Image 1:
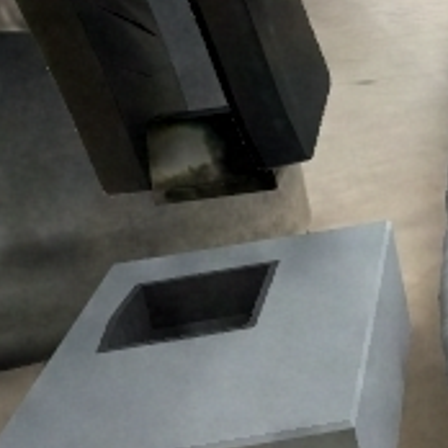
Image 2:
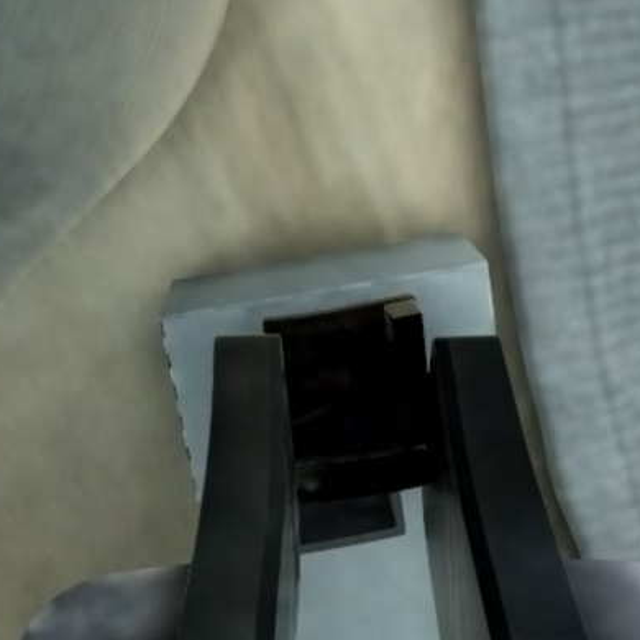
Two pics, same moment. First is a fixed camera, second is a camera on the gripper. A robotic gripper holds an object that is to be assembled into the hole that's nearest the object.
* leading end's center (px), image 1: (227, 176)
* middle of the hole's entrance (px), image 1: (189, 304)
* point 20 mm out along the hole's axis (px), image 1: (156, 163)
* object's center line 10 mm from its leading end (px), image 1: (214, 108)
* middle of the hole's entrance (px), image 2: (313, 465)
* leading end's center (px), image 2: (345, 390)
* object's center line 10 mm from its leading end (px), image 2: (355, 427)
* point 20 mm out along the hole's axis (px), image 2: (322, 550)
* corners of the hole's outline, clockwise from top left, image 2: (226, 399), (373, 373), (396, 528), (257, 553)
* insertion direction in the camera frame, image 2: [-0.08, -0.23, 0.97]
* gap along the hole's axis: 1.3 cm
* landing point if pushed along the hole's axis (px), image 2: (337, 351)
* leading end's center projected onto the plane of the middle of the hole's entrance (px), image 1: (246, 259)
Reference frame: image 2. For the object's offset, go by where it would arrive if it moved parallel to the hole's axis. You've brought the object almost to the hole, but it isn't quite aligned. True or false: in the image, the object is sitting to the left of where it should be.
False
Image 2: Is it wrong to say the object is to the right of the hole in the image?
No
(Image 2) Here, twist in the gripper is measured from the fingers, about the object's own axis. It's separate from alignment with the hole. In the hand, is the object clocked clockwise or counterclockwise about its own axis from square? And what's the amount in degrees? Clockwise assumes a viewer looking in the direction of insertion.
counterclockwise, 6°
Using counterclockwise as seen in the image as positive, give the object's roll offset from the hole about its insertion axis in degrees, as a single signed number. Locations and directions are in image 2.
-2
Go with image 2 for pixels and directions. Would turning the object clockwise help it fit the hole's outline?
No.
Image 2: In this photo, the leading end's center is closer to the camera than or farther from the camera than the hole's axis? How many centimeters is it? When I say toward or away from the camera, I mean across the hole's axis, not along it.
closer, 1.5 cm
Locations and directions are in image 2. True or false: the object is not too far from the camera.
True
